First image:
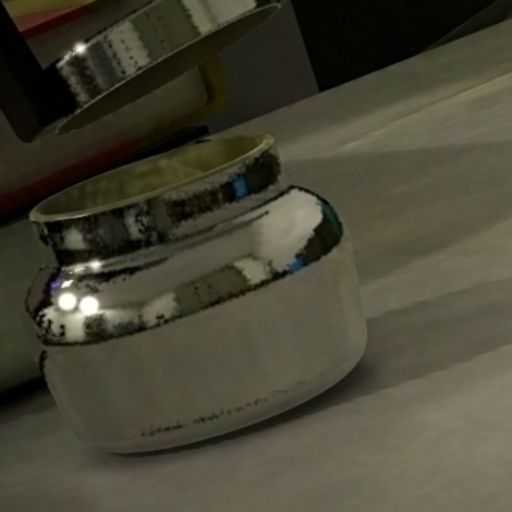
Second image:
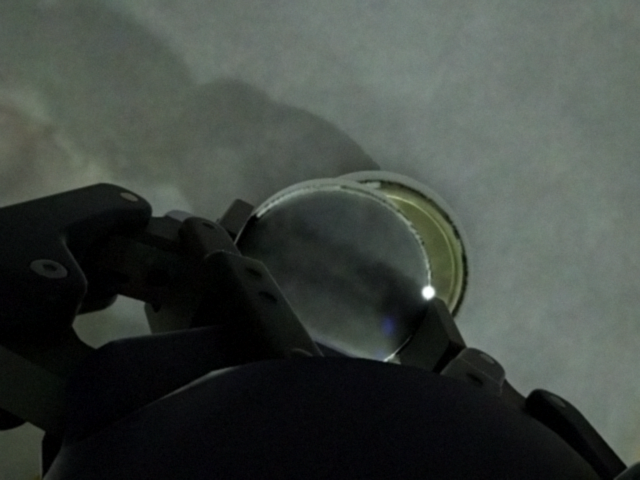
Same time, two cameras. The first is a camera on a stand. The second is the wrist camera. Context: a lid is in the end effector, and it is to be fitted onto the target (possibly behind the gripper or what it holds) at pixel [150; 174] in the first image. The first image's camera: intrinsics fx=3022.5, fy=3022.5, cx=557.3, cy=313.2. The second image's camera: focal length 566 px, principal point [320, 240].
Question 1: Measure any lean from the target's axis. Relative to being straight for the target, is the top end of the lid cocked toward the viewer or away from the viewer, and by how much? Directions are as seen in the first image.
Away from the viewer, 11.4°
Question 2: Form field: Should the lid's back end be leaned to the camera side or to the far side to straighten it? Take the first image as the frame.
The back end should be leaned 11.4° to the camera side.
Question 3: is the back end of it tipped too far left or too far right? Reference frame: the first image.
left
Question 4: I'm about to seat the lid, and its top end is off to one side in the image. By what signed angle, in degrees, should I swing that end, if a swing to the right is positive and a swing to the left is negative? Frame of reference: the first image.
12.1°
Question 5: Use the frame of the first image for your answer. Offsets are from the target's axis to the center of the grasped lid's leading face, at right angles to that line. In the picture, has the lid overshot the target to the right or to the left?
It has overshot to the right.
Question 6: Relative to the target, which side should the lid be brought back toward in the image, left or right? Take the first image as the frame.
Left
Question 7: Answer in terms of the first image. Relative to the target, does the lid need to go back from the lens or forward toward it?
Forward toward the lens, 14 mm.
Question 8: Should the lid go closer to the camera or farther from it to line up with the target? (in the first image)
Closer
